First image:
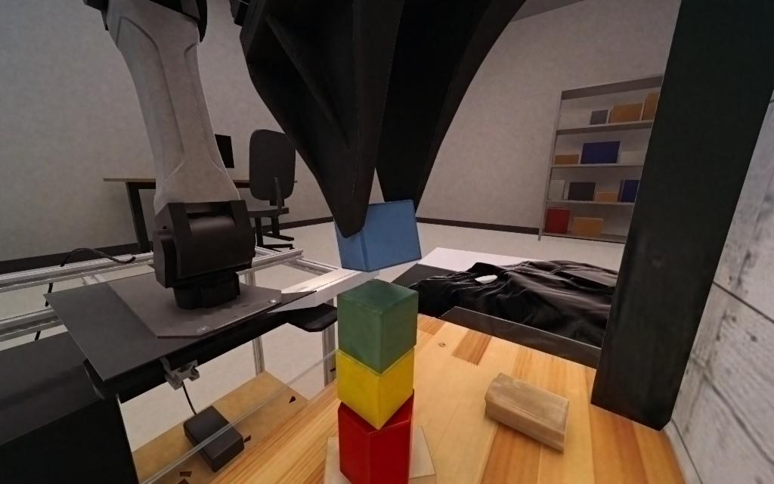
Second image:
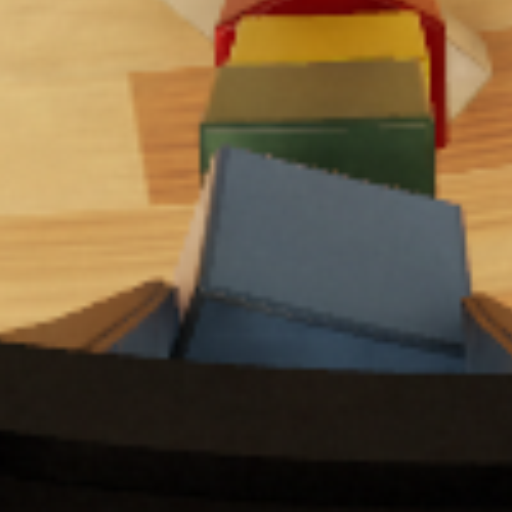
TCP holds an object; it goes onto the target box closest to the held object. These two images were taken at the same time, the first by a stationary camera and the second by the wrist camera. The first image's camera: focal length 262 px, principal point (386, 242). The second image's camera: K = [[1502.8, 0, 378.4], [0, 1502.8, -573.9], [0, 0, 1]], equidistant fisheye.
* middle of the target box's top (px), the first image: (378, 292)
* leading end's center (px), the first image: (380, 264)
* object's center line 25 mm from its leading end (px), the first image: (371, 212)
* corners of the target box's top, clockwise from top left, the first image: (336, 293), (376, 277), (419, 291), (381, 312)
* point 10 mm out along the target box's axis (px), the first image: (378, 272)
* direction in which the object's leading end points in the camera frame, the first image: [0.16, 0.99, 0.05]
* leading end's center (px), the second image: (304, 272)
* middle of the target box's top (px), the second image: (319, 227)
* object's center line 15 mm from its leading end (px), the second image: (300, 352)
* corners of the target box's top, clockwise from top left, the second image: (196, 123), (434, 118), (439, 322), (208, 327)
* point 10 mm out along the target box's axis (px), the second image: (318, 257)
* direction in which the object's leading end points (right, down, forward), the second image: [-0.01, -0.09, 1.00]
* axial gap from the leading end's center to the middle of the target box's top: 13.7 mm
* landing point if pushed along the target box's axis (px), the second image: (306, 230)
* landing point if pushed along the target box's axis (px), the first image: (380, 291)
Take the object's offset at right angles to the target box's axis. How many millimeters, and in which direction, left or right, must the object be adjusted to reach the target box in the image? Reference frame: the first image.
0.7 mm, left
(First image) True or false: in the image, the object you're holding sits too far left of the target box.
False
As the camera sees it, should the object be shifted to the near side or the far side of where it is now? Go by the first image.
the near side
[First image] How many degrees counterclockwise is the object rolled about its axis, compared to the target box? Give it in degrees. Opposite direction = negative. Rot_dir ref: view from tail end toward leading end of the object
-19
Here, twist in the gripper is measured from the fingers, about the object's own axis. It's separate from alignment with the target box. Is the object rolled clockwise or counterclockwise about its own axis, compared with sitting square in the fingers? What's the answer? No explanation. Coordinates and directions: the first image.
clockwise
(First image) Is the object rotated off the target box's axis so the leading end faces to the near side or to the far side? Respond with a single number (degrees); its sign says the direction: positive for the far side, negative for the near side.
-10
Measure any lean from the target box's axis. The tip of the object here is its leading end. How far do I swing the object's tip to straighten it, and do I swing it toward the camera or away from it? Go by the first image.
10°, away from the camera
